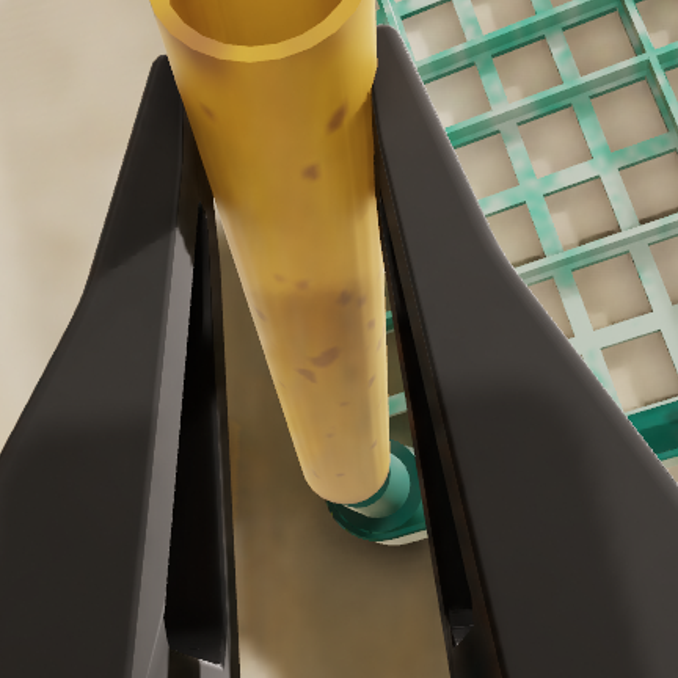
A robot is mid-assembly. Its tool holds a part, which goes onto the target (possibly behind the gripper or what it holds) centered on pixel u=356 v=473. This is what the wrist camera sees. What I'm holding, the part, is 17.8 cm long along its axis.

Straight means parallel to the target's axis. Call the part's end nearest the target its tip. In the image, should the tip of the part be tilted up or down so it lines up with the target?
up

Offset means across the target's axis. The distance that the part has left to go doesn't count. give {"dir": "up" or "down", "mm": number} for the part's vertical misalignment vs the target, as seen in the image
{"dir": "up", "mm": 1.8}

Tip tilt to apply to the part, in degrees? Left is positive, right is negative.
-11°

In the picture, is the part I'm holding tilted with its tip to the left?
Yes

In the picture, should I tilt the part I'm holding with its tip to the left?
No
